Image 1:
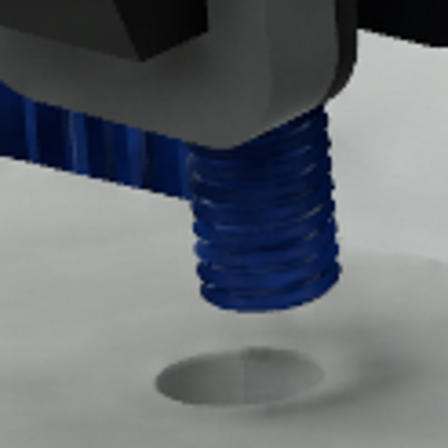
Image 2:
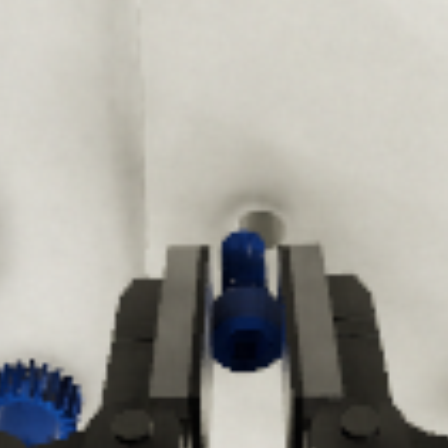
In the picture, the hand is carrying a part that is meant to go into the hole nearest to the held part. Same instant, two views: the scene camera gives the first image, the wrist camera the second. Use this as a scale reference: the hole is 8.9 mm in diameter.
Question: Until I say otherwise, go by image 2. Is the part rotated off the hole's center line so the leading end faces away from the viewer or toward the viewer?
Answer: away
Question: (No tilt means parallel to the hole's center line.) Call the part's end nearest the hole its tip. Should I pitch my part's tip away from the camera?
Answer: No.
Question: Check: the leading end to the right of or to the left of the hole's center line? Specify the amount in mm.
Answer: left, 2.9 mm
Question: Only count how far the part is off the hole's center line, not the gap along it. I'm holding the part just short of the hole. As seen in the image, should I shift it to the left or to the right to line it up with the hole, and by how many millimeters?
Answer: To the right, 2.9 mm
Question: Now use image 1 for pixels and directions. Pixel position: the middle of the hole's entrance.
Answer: (240, 373)
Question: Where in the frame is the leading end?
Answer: (269, 282)
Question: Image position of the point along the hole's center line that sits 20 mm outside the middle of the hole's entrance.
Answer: (212, 16)
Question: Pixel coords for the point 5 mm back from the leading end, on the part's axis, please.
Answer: (262, 198)
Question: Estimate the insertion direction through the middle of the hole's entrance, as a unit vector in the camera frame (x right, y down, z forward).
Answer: [0.06, 0.95, 0.31]
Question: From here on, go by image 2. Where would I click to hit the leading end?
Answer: (242, 247)
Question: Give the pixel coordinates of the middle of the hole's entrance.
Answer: (260, 231)
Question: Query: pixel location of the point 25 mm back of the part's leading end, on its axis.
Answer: (246, 339)
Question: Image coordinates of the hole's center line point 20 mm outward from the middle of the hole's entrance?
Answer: (255, 307)
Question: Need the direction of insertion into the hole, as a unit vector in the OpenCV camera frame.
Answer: [0.07, -0.43, 0.90]
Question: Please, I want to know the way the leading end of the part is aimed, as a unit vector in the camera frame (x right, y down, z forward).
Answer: [-0.01, -0.37, 0.93]
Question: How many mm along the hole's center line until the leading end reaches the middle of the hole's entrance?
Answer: 4.3 mm
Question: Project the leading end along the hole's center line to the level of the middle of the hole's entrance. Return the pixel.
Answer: (243, 232)
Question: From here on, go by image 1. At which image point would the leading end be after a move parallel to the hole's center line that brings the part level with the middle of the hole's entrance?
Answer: (275, 357)
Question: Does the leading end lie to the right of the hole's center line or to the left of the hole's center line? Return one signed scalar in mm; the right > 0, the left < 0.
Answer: 1.9
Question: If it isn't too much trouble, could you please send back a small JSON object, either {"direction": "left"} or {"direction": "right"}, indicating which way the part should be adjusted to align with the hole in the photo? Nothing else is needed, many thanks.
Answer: {"direction": "left"}
